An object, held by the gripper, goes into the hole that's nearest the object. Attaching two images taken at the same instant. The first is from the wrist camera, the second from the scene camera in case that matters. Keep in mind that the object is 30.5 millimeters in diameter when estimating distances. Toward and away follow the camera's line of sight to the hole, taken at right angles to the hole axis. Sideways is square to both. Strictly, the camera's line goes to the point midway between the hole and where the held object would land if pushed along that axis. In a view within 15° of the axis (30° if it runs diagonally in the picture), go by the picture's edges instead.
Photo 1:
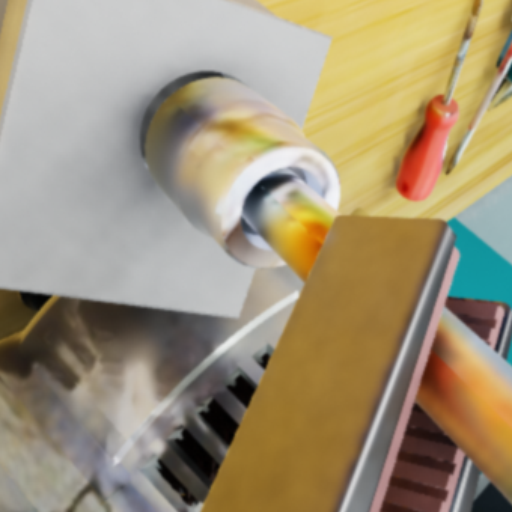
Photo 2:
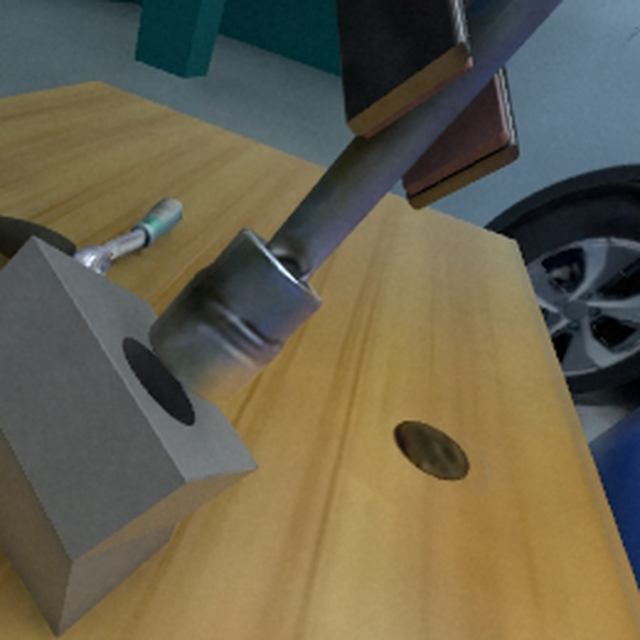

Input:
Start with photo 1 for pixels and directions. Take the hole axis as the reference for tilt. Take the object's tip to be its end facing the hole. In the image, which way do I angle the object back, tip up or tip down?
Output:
Tip down
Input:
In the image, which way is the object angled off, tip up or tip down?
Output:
Tip up
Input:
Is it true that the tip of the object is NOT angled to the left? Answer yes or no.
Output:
no
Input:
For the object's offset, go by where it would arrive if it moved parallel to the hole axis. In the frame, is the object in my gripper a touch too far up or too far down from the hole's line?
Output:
up
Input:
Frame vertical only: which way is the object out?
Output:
Toward the top
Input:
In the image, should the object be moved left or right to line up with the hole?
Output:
Right
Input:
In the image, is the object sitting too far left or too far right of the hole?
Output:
Left
